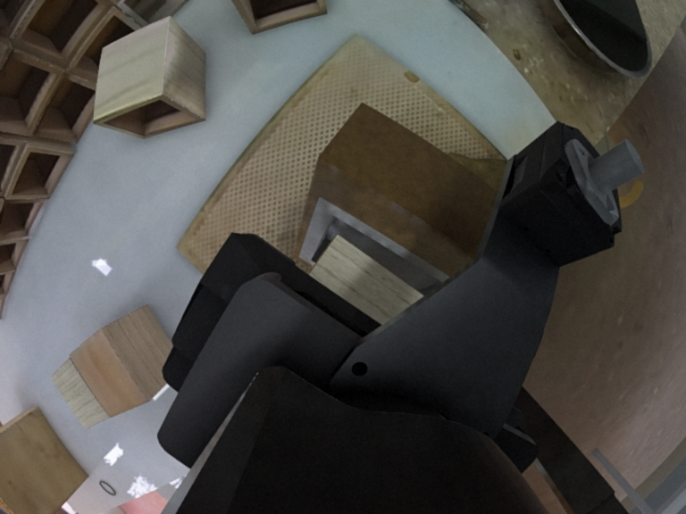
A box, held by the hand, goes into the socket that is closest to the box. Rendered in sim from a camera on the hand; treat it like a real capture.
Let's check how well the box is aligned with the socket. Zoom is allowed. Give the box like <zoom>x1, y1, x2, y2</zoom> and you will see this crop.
<zoom>190, 130, 510, 450</zoom>
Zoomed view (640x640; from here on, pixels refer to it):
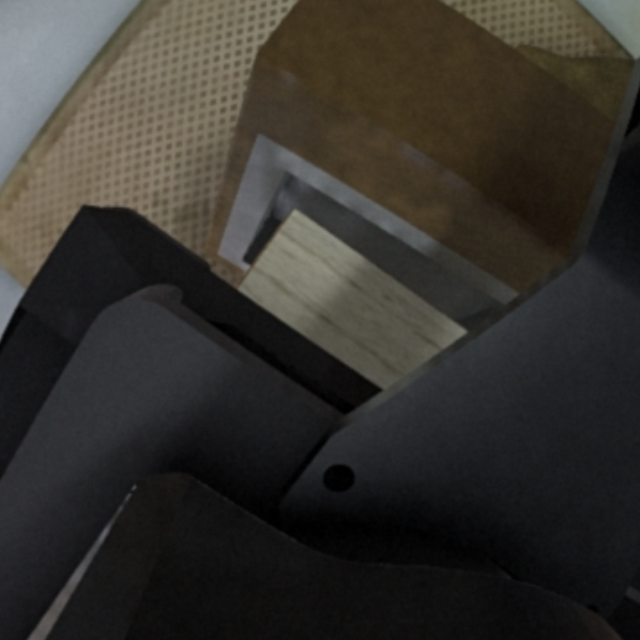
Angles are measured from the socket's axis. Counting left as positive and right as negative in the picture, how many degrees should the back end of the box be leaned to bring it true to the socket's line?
-3°
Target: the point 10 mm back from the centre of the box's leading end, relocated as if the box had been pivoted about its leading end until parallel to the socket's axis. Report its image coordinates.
[354, 360]
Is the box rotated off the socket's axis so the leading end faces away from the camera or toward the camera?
Away
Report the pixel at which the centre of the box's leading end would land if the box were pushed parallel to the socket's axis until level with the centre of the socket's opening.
[383, 302]
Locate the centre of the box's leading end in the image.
[367, 332]
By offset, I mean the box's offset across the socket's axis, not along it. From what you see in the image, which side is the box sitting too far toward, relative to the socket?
The right
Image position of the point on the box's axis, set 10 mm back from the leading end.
[352, 358]
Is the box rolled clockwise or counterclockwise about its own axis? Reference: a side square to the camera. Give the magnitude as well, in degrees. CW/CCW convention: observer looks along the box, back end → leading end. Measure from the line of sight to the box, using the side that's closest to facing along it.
Clockwise, 12°
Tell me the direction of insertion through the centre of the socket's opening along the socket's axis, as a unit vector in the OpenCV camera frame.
[0.46, -0.82, 0.35]
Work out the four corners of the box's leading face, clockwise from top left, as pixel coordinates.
[294, 205], [543, 384], [413, 412], [237, 292]
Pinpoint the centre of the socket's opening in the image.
[374, 293]
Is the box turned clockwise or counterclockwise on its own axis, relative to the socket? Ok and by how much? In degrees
Clockwise, 1°
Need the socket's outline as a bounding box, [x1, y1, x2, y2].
[241, 170, 556, 370]
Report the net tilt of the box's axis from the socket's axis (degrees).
6°
